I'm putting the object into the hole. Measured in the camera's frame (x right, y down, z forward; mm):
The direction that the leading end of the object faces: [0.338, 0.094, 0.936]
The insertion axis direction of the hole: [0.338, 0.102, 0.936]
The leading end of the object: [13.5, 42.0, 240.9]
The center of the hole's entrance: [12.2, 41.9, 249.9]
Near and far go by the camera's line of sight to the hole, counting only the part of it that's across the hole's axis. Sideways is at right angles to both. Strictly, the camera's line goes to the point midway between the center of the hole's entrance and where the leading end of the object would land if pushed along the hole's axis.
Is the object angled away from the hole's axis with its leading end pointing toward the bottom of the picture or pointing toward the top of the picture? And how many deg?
0°
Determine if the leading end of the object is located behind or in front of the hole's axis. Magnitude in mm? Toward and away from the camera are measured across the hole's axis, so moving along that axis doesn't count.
4 mm in front
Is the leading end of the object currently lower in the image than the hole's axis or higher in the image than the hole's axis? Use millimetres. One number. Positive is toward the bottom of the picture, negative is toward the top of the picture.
2
